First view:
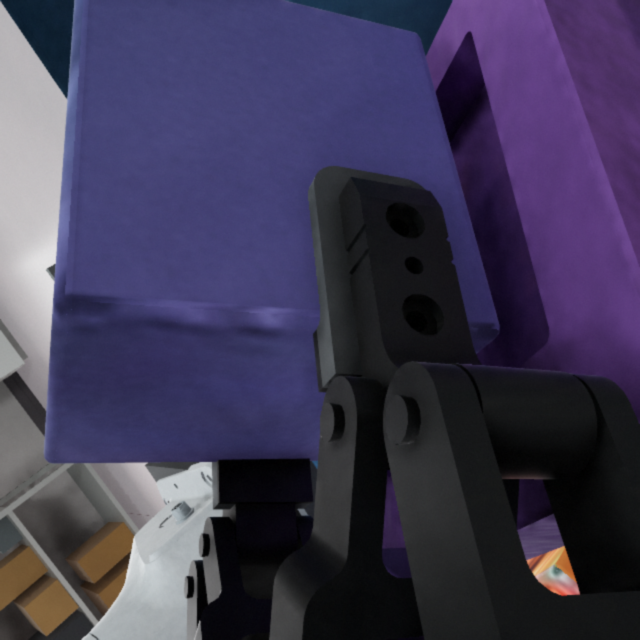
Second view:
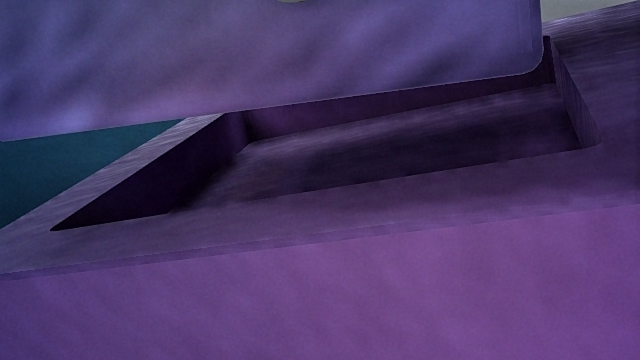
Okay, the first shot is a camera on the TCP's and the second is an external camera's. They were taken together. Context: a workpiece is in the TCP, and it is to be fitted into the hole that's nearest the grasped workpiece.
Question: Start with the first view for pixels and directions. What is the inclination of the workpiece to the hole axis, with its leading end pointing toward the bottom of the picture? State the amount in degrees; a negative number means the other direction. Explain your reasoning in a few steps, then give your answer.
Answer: Leading end at x=383, y=263
50 mm back along its center line: x=164, y=240
If it were straight, that would be at x=161, y=238
The difference has a component of 2.3 px toward the bottom of the picture
At about 4.83 px/mm, that's 2.3 / 4.83 = 0.5 mm
Its rear end leans asin(0.5 / 50) = 1° that way, so its leading end points toward the top of the picture
Answer: -1
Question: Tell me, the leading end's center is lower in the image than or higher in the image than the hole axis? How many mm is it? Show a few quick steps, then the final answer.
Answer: Leading end at x=383, y=263, hole at x=425, y=269
Gap along the axis ≈ 8.7 mm
Pushed straight in, it lands at x=417, y=267
Its miss has a component of 0.9 px toward the top of the picture
Scale that way ≈ 4.34 px/mm
Offset = 0.9 / 4.34 = 0.2 mm
Answer: 0.2 mm higher
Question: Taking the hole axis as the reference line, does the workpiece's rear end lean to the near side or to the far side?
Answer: near side
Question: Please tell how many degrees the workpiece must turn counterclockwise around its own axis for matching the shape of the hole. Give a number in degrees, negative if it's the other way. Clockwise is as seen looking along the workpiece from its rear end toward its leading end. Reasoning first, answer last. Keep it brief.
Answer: Across its leading end, its midline runs from x=359, y=144 to x=411, y=411
Matched to the hole, that would run from x=358, y=146 to x=413, y=410
So it's rolled about 1° clockwise
Answer: 1
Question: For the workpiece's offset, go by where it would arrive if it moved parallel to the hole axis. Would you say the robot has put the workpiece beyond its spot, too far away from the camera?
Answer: Yes
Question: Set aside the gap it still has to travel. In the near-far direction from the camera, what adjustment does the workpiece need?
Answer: Move it nearer the camera.
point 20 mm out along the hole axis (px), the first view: x=342, y=259
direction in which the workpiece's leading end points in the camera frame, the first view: [0.93, 0.06, 0.37]
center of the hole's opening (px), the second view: x=342, y=115
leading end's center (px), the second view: x=309, y=75
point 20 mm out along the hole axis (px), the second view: x=312, y=3
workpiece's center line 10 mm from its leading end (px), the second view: x=299, y=16
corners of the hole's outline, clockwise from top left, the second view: x=43, y=233, x=239, y=103, x=548, y=34, x=607, y=144
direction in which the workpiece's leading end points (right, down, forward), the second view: [0.17, 0.95, 0.26]
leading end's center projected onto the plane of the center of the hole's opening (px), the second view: x=323, y=123
